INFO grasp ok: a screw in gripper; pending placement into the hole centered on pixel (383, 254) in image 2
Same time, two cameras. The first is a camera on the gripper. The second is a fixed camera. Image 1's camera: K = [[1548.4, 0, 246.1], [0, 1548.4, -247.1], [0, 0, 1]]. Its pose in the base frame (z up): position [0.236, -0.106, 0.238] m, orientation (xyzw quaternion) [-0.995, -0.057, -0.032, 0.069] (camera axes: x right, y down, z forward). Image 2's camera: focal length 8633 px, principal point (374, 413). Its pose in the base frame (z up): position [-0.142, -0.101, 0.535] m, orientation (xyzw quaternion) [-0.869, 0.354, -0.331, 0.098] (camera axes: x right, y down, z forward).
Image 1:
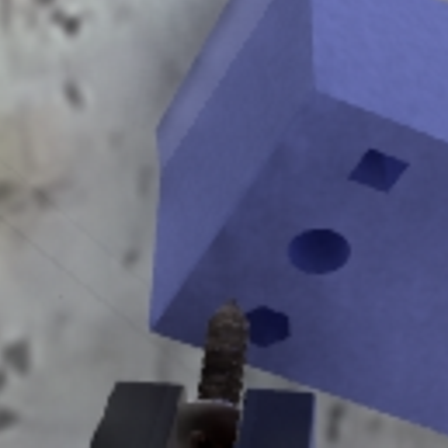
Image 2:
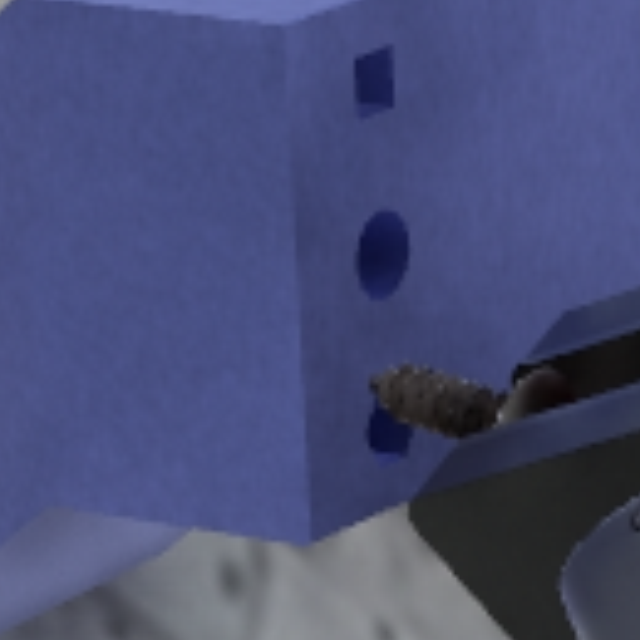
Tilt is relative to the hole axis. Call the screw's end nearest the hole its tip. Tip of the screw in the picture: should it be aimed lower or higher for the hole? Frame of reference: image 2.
lower
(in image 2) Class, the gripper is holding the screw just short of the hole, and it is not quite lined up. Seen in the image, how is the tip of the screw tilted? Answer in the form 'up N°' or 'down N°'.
up 8°
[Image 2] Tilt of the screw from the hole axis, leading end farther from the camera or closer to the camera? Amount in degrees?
1° farther
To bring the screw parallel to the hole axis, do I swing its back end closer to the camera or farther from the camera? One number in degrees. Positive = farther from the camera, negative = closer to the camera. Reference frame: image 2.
1
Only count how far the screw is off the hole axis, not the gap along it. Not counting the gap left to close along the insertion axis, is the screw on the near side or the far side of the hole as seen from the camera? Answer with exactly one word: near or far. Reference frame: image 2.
near
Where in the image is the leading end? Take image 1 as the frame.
(231, 301)
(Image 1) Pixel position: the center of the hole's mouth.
(318, 251)
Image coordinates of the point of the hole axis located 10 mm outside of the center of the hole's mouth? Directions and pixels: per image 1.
(322, 331)
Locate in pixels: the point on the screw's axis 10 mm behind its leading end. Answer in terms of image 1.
(218, 389)
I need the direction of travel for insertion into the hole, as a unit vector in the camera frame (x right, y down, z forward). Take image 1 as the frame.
[0.01, -0.49, 0.87]
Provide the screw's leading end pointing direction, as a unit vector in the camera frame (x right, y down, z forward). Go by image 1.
[0.12, -0.55, 0.83]
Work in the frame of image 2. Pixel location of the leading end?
(372, 382)
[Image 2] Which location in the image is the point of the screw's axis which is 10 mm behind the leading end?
(484, 417)
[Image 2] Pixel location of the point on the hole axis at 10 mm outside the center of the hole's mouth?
(499, 270)
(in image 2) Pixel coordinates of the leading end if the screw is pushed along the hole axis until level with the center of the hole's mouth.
(337, 377)
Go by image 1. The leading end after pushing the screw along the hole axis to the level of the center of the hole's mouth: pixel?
(232, 277)
